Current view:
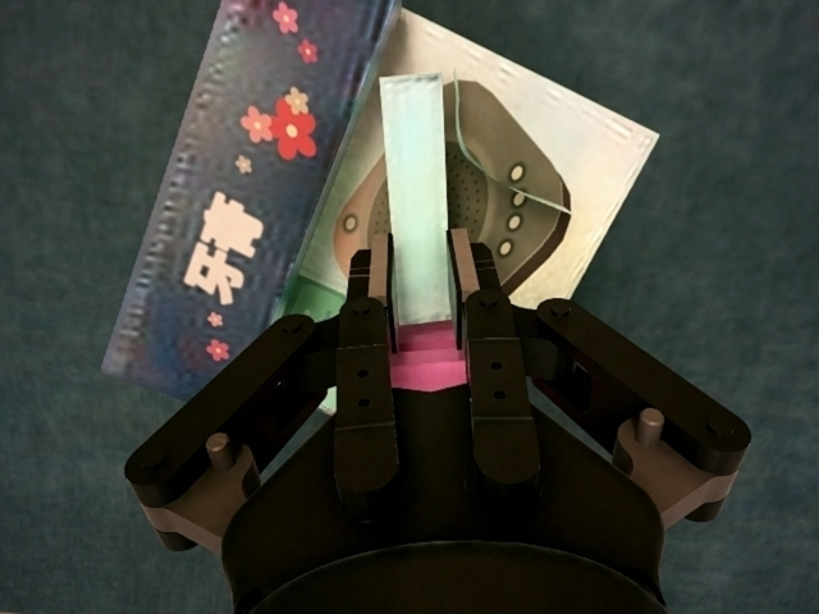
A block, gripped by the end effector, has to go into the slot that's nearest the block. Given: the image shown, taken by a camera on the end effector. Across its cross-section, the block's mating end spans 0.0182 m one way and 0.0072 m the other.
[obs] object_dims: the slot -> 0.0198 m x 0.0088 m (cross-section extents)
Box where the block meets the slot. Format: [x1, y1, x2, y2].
[290, 120, 610, 440]
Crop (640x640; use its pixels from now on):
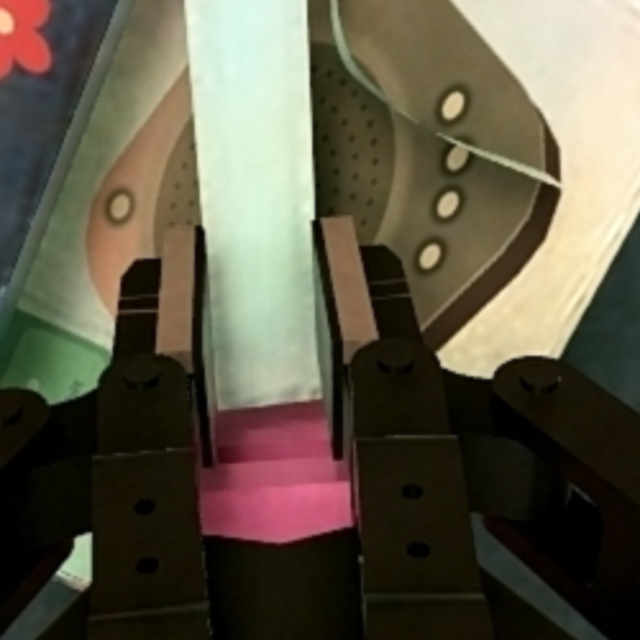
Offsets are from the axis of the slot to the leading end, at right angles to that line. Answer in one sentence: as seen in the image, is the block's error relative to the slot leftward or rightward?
Its error is leftward.
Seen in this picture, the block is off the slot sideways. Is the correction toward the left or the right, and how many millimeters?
Toward the right, 0.7 mm
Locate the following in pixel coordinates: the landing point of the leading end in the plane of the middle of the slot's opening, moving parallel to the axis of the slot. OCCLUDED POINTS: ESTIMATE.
(270, 437)
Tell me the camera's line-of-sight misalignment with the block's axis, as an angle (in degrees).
67°
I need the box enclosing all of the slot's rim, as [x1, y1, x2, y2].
[217, 438, 336, 464]
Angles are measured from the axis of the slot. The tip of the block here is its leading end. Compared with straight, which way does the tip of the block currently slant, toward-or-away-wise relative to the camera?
Away from the camera
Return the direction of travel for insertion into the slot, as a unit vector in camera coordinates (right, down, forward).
[0.06, 0.96, 0.27]
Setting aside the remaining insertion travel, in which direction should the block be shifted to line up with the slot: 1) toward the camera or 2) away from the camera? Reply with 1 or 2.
1
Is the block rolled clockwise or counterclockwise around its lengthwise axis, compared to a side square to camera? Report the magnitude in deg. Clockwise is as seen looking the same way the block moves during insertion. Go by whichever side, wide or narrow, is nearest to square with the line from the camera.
Counterclockwise, 2°
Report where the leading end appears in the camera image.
(268, 399)
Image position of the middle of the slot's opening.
(275, 451)
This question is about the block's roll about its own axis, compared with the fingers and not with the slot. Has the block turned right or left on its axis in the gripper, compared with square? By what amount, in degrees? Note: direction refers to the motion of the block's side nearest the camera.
Right, 2°
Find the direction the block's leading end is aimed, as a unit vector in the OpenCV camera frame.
[0.07, 0.93, 0.37]
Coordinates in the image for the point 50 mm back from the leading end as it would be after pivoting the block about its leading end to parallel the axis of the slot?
(250, 105)
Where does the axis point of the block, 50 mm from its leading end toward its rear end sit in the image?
(249, 109)
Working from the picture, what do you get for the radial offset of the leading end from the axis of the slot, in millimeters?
7.2 mm
